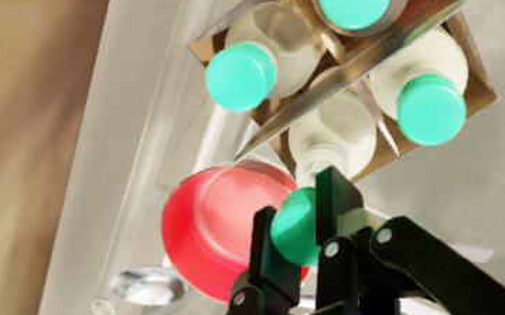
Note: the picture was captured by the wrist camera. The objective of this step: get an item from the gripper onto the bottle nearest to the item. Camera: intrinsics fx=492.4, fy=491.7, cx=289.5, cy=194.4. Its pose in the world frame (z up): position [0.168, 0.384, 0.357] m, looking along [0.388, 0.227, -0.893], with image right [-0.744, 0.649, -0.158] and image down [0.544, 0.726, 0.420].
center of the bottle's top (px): [318, 189]
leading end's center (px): [313, 215]
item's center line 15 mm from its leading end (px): [305, 234]
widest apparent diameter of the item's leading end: 67 px
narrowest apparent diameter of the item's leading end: 58 px
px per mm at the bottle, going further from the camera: 2.1
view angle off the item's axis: 29°
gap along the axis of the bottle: 24.5 mm
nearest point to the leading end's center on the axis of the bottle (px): [312, 216]
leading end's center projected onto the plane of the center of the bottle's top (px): [319, 189]
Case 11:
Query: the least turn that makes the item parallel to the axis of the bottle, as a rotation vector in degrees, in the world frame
[-3, -3, 0]
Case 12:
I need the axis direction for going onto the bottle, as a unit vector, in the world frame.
[0.00, 0.00, -1.00]
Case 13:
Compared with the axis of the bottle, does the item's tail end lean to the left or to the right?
left
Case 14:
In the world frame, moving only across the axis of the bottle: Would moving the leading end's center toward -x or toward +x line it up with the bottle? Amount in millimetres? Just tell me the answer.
+x, 0.4 mm
